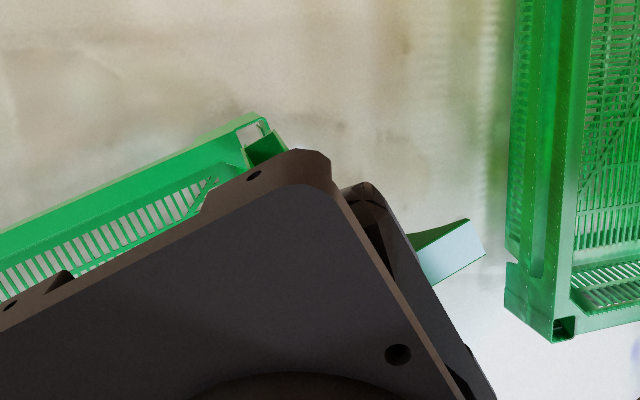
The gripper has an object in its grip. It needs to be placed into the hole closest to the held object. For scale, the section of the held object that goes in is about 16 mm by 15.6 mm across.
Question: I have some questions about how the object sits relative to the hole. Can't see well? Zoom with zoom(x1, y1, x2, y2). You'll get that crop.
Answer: zoom(190, 80, 290, 180)
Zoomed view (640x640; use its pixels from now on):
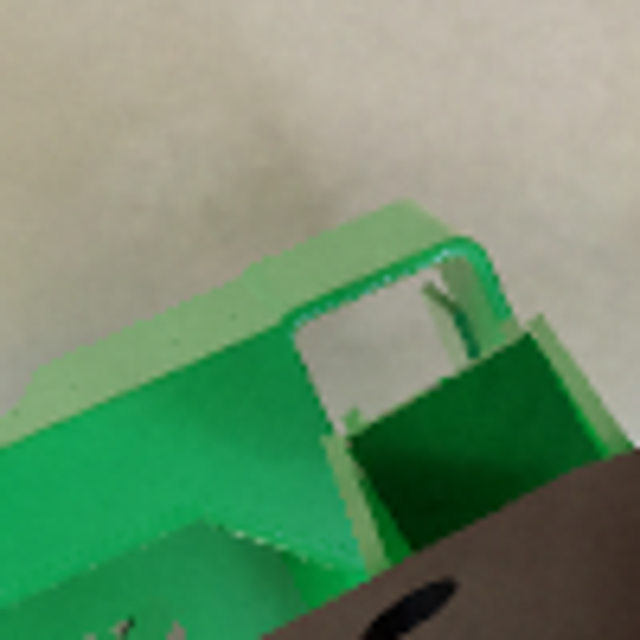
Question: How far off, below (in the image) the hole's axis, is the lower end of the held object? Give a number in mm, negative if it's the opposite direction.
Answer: 2.8
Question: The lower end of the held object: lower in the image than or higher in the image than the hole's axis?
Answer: Lower
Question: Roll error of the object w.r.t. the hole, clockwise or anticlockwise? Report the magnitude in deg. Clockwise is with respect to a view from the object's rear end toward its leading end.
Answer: 7 degrees anticlockwise
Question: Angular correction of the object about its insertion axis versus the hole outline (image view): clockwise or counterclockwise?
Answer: clockwise
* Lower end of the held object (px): x=477, y=448
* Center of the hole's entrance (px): x=417, y=378
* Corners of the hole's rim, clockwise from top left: x=288, y=329, x=468, y=249, x=543, y=426, x=367, y=506
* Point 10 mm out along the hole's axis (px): x=439, y=399
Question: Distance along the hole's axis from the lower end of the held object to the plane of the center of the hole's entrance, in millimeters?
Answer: Hard to tell from nearly end-on: probably 9 to 40 mm. A look from the side would settle it.
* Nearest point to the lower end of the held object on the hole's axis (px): x=455, y=414
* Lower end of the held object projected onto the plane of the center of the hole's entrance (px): x=438, y=411
